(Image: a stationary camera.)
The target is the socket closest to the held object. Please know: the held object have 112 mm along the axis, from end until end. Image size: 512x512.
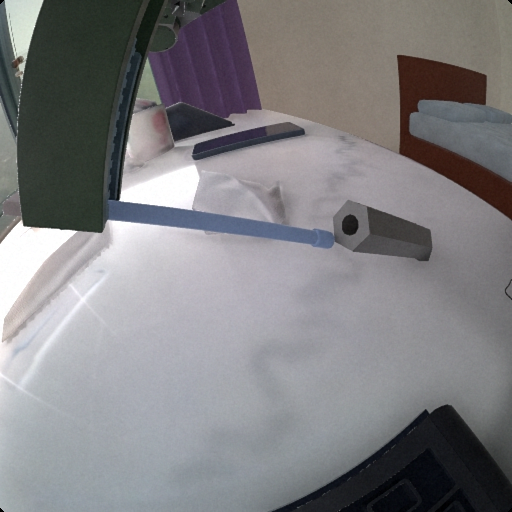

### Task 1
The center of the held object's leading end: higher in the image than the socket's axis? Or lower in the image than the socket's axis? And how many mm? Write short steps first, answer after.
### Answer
Leading end at (329, 240), socket at (350, 224)
Gap along the axis ≈ 0.9 mm
Pushed straight in, it lands at (330, 240)
Its miss has a component of 18.6 px down in the image
Scale that way ≈ 2.69 px/mm
Offset = 18.6 / 2.69 = 6.9 mm
=> Lower, 6.9 mm
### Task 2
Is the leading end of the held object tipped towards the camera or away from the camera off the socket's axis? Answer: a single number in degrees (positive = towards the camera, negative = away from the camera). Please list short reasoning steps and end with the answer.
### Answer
Leading end at (329, 240)
50 mm back along its center line: (197, 217)
If it were straight, that would be at (199, 225)
The difference has a component of 3.9 px away from the camera
At about 0.9 px/mm, that's 3.9 / 0.9 = 4.3 mm
Its back end leans asin(4.3 / 50) = 5° that way, so its leading end points towards the camera
=> 5
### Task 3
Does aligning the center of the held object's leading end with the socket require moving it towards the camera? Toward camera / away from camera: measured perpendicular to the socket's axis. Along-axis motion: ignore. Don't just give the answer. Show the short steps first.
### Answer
Leading end at (329, 240), socket at (350, 224)
Gap along the axis ≈ 0.9 mm
Pushed straight in, it lands at (330, 240)
Its miss has a component of 16.5 px away from the camera
Scale that way ≈ 1.97 px/mm
Offset = 16.5 / 1.97 = 8.4 mm
=> Yes
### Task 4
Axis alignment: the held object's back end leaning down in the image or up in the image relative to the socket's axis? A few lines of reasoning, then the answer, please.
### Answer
Leading end at (329, 240)
50 mm back along its center line: (197, 217)
If it were straight, that would be at (199, 225)
The difference has a component of 7.5 px up in the image
At about 3.5 px/mm, that's 7.5 / 3.5 = 2.1 mm
Its back end leans asin(2.1 / 50) = 2° that way, so its leading end points down in the image
=> Up
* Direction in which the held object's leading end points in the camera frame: [0.90, 0.11, 0.41]
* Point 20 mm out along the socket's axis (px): (308, 216)
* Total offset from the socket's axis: 10.8 mm
